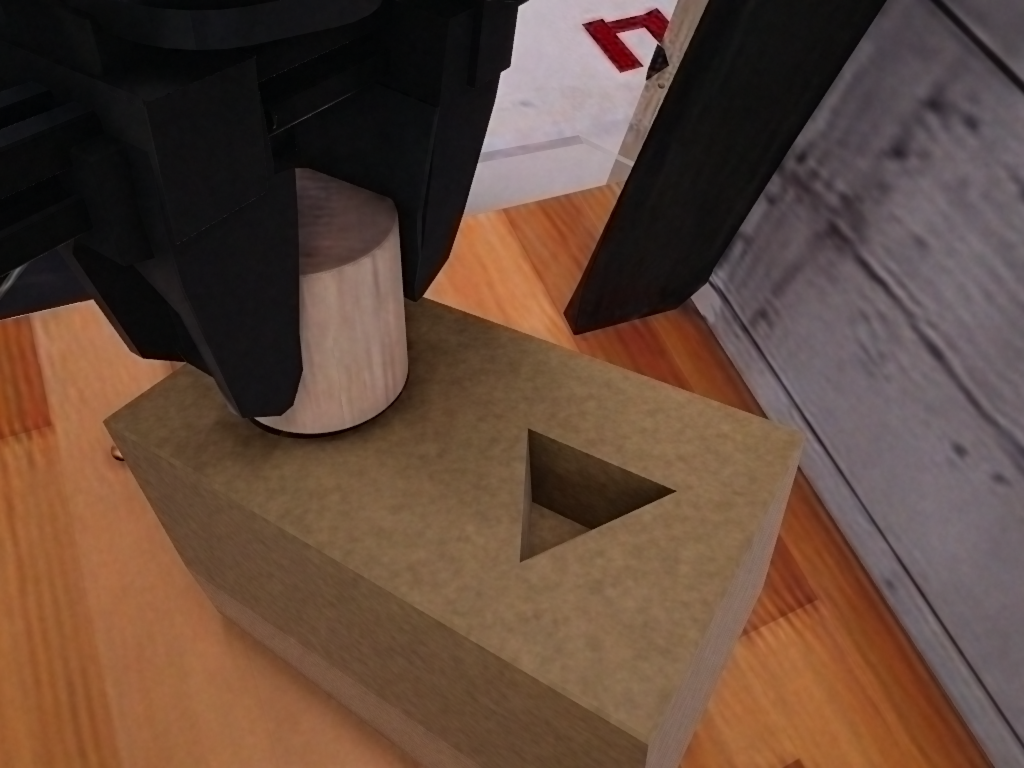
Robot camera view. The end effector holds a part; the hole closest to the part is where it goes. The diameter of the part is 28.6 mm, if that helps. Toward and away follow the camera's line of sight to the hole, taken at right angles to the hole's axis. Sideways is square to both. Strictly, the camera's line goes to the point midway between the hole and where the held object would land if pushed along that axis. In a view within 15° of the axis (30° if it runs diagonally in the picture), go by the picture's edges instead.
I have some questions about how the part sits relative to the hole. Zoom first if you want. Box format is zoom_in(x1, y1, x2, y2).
zoom_in(160, 120, 510, 470)
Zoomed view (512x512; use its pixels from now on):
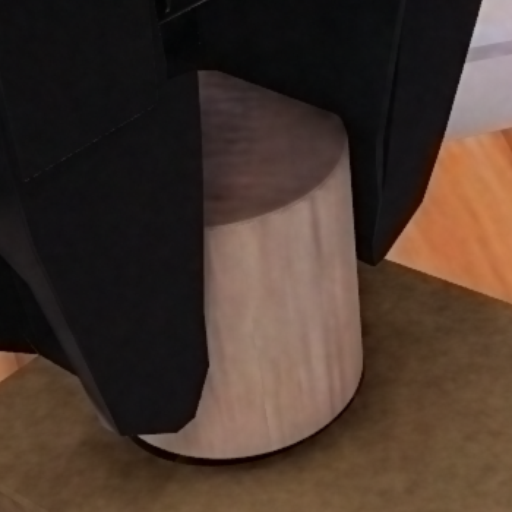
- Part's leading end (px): (238, 369)
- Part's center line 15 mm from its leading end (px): (220, 265)
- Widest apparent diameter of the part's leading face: 256 px
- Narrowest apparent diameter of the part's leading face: 167 px
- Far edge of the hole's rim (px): (222, 309)
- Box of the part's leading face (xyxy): [109, 290, 363, 461]
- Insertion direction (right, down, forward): [0.05, 0.75, 0.66]
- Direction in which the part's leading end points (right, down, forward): [-0.05, 0.72, 0.69]
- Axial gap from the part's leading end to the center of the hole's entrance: 3.7 mm
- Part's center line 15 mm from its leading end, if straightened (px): (207, 262)
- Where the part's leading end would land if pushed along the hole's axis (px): (244, 393)
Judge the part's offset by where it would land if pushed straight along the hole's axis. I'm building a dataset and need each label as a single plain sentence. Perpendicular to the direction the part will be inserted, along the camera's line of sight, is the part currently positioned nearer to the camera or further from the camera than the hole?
It is positioned nearer to the camera.
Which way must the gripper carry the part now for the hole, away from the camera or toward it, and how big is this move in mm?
Away from the camera, 2.9 mm.
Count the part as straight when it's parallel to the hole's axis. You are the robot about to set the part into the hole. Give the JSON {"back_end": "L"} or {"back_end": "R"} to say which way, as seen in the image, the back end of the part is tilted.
{"back_end": "R"}
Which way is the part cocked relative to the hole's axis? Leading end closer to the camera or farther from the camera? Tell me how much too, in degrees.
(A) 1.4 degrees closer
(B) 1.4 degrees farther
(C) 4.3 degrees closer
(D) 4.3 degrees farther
D
